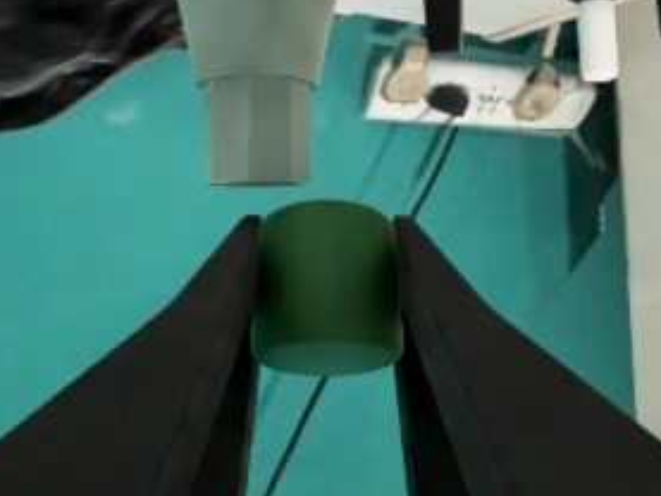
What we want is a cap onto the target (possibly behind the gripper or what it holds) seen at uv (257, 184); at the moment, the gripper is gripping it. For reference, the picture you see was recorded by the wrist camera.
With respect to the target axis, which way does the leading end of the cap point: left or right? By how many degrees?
2° right
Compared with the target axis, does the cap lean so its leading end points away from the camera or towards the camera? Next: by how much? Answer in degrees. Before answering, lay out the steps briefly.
If it were straight, the cap would be seen about 91° from end-on
It's seen about 65° from end-on
Its rear end leans 91 - 65 = 26° towards the camera, so its leading end points away from the camera
Answer: 26° away
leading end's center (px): [326, 226]
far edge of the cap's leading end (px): [323, 254]
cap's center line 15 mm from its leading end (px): [326, 315]
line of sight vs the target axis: 87°
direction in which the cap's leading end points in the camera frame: [0.00, -0.84, 0.54]
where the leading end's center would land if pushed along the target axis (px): [326, 183]
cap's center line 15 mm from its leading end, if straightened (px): [327, 319]
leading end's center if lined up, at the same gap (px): [257, 227]
